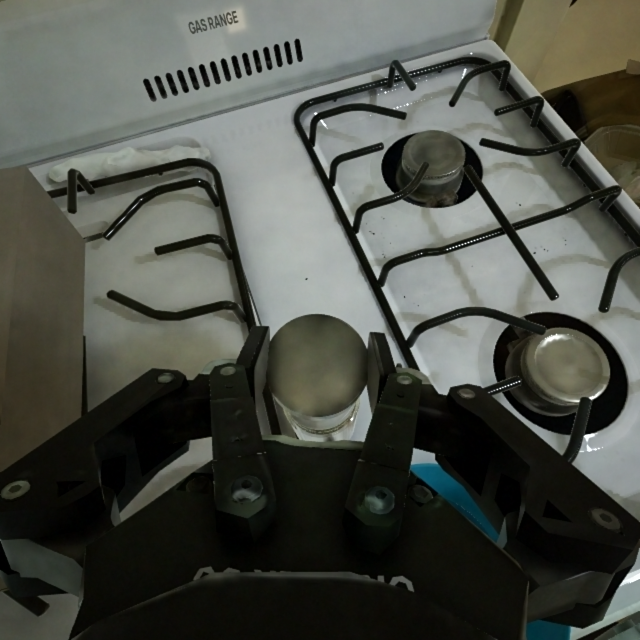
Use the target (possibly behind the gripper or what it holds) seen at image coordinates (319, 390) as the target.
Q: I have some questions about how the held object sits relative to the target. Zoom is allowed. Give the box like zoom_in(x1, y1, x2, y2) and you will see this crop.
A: zoom_in(250, 300, 410, 460)
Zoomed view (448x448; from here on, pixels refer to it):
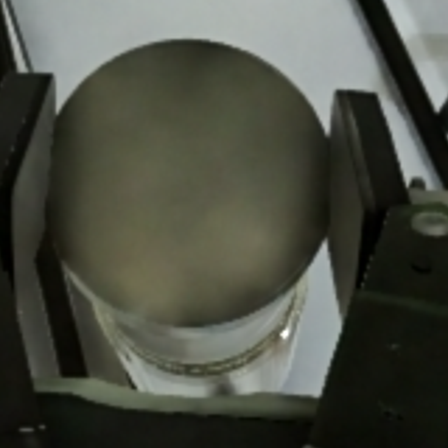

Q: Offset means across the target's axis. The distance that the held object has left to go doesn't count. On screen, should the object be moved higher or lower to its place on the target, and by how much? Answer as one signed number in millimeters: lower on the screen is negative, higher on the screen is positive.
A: -1.6 mm

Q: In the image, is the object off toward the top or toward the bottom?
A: Top

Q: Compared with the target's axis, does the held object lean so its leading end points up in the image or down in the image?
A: Up

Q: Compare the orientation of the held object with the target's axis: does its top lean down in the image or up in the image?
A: Down
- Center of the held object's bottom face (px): [185, 196]
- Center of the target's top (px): [195, 252]
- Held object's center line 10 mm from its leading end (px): [187, 181]
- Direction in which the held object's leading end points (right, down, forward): [-0.04, 0.35, 0.93]
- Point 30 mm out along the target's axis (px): [187, 204]
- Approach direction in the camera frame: [0.04, 0.41, 0.91]

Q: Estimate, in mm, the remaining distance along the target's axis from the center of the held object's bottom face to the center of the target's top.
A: Can't tell exactly from nearly end-on: roughly 17 to 40 mm. A look from the side would settle it.
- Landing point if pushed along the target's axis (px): [193, 244]
